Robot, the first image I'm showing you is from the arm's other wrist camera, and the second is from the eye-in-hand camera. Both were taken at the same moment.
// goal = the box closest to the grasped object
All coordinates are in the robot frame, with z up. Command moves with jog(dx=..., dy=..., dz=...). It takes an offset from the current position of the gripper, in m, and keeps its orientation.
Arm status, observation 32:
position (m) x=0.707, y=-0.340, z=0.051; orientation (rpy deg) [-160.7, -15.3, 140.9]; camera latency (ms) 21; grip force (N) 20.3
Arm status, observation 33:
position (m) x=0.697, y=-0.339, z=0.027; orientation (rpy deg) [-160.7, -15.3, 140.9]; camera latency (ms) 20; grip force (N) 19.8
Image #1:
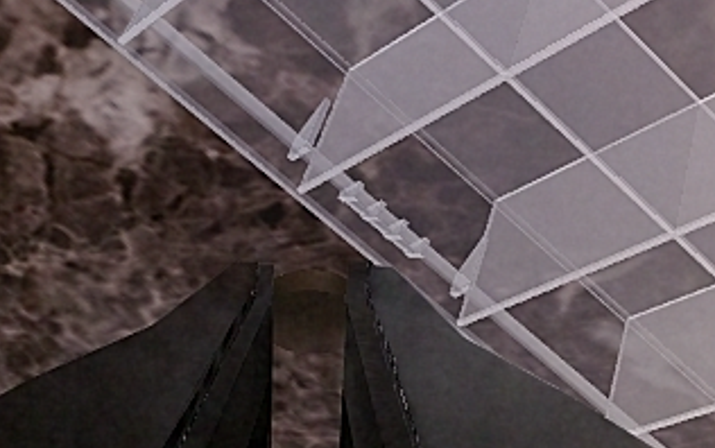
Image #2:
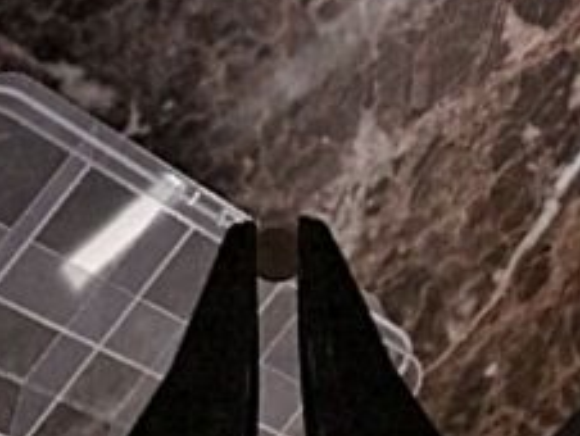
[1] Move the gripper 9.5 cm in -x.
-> jog(dx=-0.095, dy=0.000, dz=0.000)
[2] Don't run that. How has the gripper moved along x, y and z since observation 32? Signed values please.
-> x=-0.010, y=0.001, z=-0.024
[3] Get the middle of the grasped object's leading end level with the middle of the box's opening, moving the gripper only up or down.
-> jog(dx=0.000, dy=0.000, dz=-0.003)
